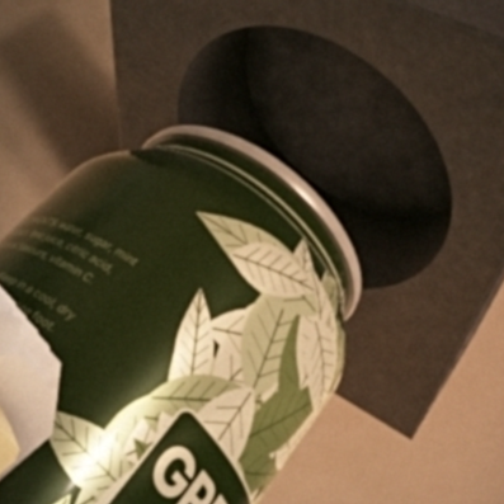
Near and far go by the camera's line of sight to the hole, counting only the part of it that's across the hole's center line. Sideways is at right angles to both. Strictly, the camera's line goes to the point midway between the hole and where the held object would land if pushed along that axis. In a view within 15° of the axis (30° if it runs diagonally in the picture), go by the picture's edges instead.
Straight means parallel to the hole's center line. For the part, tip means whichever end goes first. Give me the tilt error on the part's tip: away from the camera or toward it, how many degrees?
Toward the camera, 4.8°
